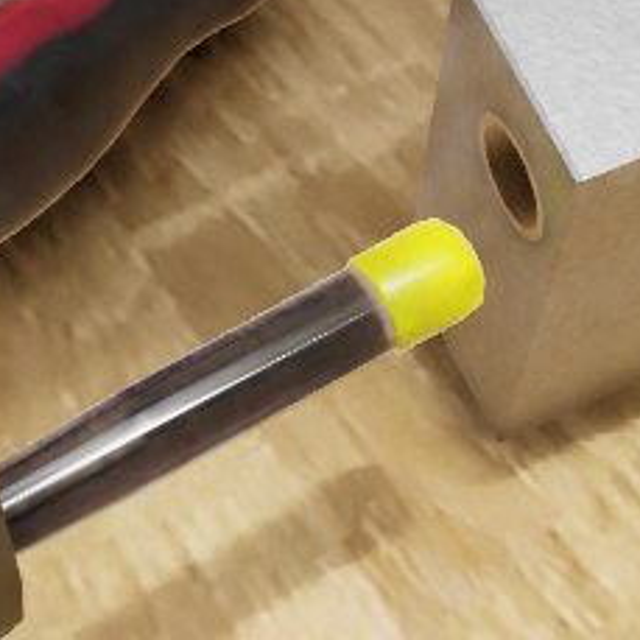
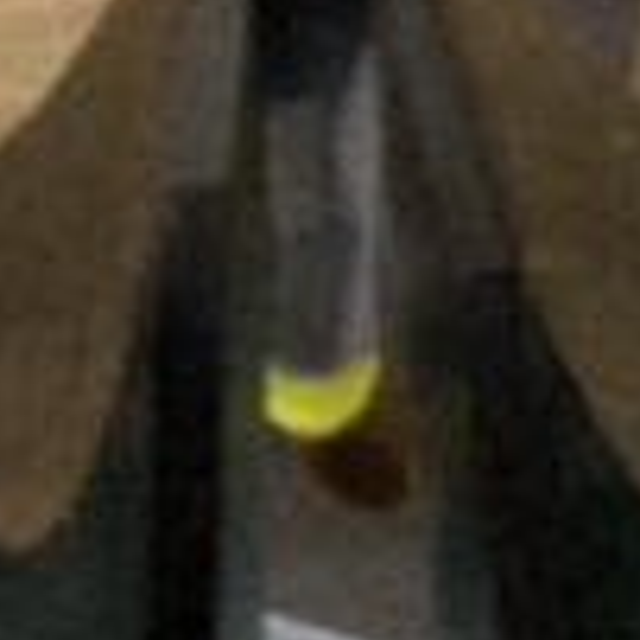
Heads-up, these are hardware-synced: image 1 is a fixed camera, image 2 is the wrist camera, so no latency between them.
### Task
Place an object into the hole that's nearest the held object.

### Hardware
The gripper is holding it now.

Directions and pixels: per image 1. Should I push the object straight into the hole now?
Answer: No. Swing the object's back end 6° toward the top of the picture and 5° away from the viewer, pivoting on its leading end. Shift the object 5.7 mm toward the top of the picture and 2.2 mm away from the viewer. Then guide it straight in.
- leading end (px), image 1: (463, 257)
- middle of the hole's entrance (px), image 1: (510, 176)
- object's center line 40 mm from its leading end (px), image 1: (99, 458)
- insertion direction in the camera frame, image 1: [0.88, -0.34, 0.34]
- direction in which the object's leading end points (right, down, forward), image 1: [0.81, -0.42, 0.41]
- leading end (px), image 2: (311, 377)
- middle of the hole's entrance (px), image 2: (369, 439)
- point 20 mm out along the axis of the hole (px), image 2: (407, 340)
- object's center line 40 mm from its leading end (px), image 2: (309, 141)
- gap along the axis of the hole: 8.3 mm
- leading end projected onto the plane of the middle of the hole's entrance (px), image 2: (299, 417)
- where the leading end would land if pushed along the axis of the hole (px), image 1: (538, 226)
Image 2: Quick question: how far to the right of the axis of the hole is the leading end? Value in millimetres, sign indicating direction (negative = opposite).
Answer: -6.1
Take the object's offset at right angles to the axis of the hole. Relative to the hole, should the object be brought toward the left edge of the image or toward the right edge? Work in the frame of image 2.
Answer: It should be brought toward the right edge.
